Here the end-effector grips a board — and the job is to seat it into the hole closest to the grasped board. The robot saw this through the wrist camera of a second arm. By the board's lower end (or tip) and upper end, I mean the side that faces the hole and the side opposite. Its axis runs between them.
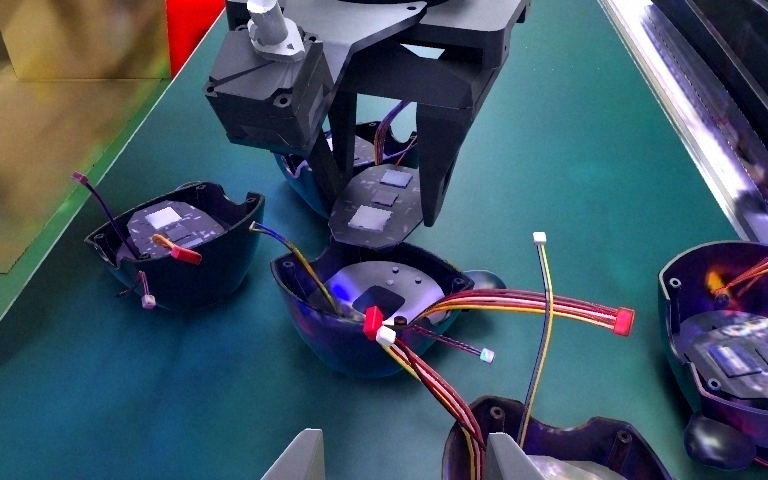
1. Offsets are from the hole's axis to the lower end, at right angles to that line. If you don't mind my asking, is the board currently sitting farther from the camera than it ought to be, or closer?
farther
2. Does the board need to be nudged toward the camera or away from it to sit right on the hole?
Toward it
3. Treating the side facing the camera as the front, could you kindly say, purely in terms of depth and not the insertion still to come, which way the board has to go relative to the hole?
Toward the front
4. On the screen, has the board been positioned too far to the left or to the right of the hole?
It has been positioned too far to the right.
